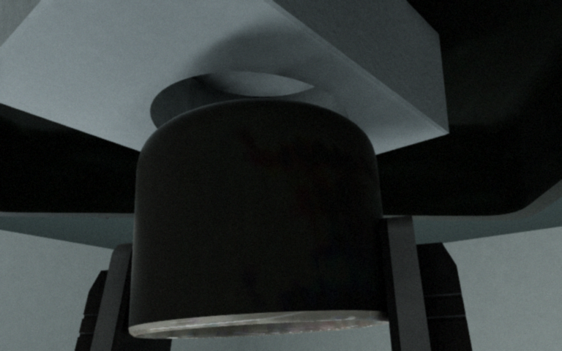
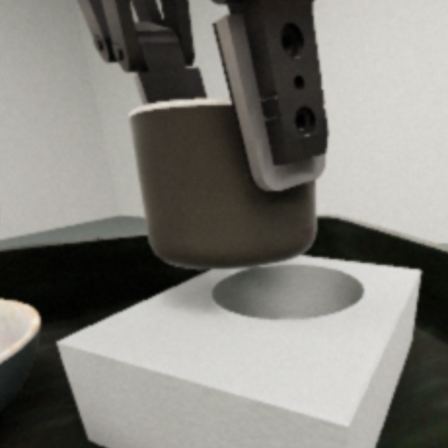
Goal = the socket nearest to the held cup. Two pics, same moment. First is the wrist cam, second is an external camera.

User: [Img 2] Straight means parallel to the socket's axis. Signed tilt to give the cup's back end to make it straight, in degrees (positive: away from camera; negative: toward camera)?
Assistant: -4°

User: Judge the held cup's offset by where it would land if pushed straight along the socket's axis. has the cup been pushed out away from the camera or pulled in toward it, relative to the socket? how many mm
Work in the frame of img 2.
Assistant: pulled in toward the camera, 1.7 mm

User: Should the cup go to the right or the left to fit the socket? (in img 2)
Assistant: It should go to the right.
